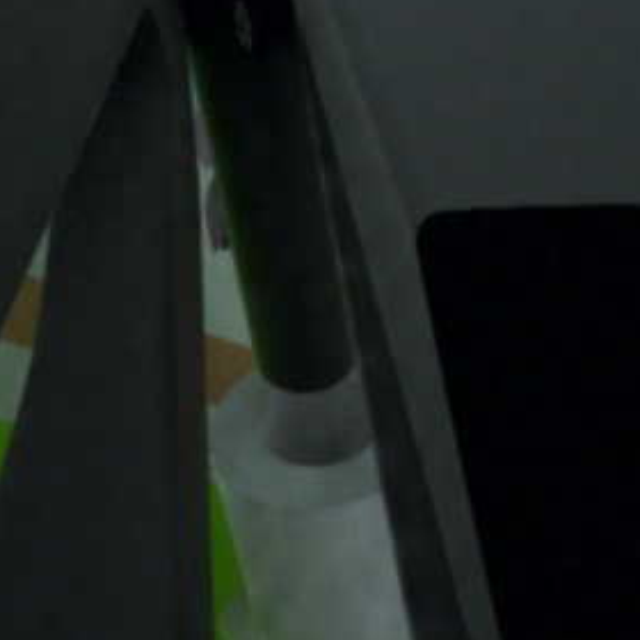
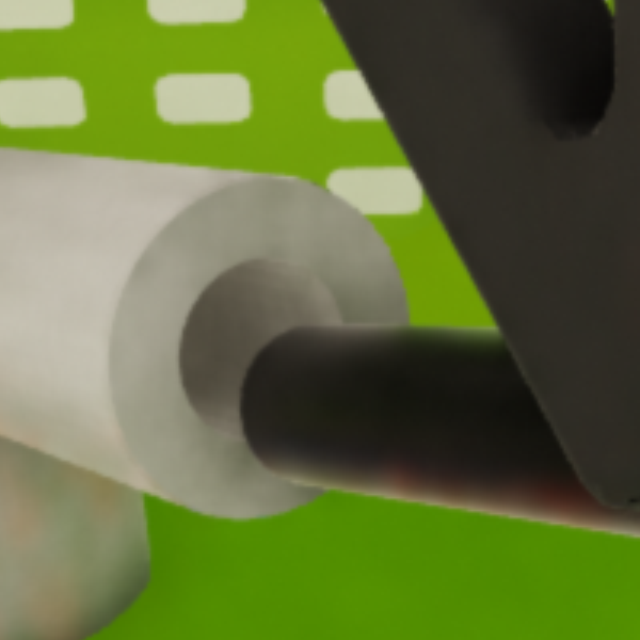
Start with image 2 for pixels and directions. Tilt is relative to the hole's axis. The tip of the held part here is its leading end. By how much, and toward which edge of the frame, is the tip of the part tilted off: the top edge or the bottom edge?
5° toward the bottom edge

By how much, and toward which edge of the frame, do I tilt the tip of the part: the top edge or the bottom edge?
5° toward the top edge

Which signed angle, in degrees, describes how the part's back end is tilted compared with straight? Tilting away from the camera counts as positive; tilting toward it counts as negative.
-3°

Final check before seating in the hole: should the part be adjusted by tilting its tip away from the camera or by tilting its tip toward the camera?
It should be adjusted by tilting its tip 3° toward the camera.

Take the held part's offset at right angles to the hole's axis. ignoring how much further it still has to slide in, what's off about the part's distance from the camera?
it's too far

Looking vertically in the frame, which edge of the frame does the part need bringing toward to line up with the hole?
The top edge
